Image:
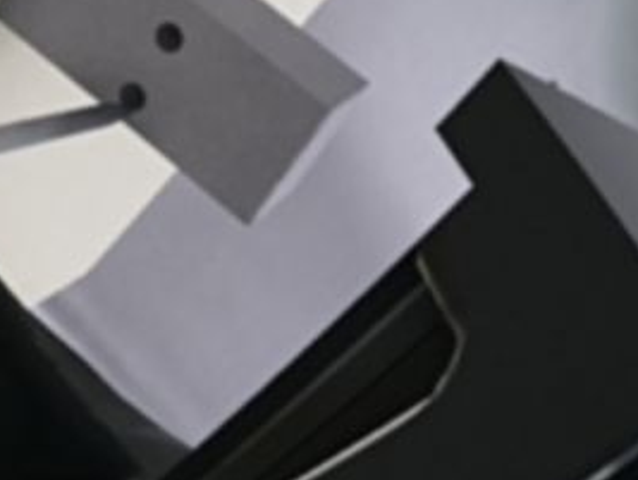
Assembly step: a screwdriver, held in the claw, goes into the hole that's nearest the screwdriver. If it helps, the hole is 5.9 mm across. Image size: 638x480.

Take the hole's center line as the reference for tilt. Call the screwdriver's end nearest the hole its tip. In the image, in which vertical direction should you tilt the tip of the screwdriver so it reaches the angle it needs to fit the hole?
Up
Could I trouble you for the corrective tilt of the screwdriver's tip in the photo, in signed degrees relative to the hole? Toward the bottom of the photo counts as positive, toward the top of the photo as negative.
-7°
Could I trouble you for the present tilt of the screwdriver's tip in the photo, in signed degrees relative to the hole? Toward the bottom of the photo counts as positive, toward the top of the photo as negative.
+7°
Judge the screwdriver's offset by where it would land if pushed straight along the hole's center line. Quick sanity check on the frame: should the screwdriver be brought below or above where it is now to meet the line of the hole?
Above
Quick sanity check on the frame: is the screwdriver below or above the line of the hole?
Below
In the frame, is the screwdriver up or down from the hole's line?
It's down from the line in the frame.
